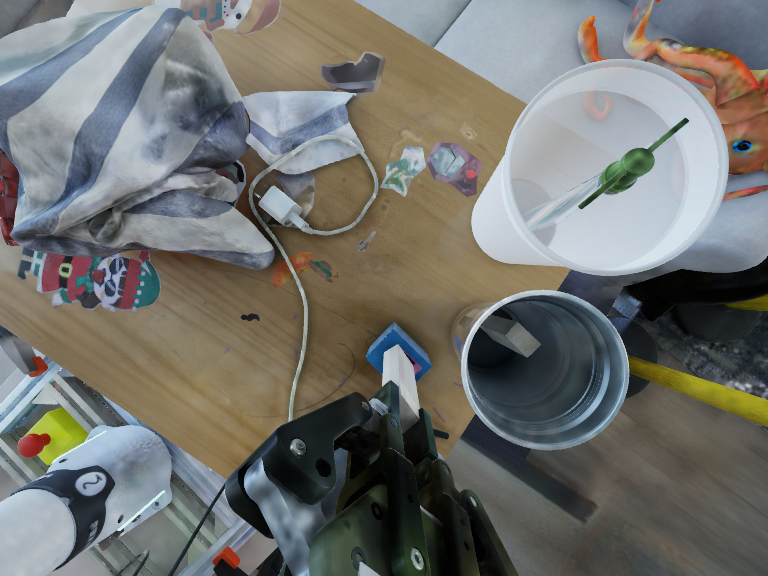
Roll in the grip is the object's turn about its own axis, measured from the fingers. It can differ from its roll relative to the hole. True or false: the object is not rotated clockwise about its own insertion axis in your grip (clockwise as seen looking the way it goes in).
False
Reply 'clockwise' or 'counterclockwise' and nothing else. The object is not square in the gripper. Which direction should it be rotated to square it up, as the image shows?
counterclockwise
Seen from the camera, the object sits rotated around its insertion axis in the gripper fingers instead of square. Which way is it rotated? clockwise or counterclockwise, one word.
clockwise
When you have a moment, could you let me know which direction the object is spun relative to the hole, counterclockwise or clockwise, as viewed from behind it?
Clockwise
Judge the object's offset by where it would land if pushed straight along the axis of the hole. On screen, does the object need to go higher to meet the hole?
No
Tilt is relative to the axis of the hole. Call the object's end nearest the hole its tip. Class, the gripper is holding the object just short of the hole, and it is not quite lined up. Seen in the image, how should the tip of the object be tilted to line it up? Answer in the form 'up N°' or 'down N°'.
down 12°
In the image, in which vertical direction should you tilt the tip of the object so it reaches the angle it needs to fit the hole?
Down
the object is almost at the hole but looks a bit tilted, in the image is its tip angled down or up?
its tip is angled up.
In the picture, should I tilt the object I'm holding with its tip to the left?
No
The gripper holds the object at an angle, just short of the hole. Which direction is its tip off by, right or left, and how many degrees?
Left, 2 degrees
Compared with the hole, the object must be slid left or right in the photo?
Right
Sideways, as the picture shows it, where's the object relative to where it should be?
Too far left
